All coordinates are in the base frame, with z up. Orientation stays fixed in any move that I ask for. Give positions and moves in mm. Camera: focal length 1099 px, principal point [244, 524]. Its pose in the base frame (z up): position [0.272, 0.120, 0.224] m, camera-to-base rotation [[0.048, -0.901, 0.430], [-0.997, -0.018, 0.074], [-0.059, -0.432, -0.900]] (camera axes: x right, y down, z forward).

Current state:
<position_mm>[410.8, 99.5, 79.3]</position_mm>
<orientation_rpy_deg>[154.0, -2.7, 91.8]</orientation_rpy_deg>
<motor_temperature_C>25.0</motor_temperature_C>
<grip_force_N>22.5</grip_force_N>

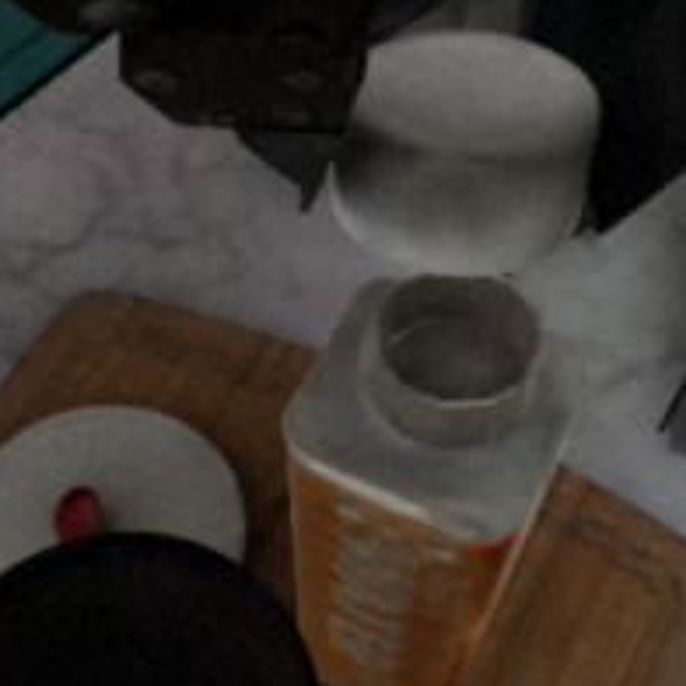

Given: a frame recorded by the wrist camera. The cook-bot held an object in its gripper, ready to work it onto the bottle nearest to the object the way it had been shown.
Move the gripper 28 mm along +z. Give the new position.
[410.8, 99.5, 107.3]
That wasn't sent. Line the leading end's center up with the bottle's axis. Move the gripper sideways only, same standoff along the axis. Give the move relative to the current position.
[6.0, -6.4, 0.0]
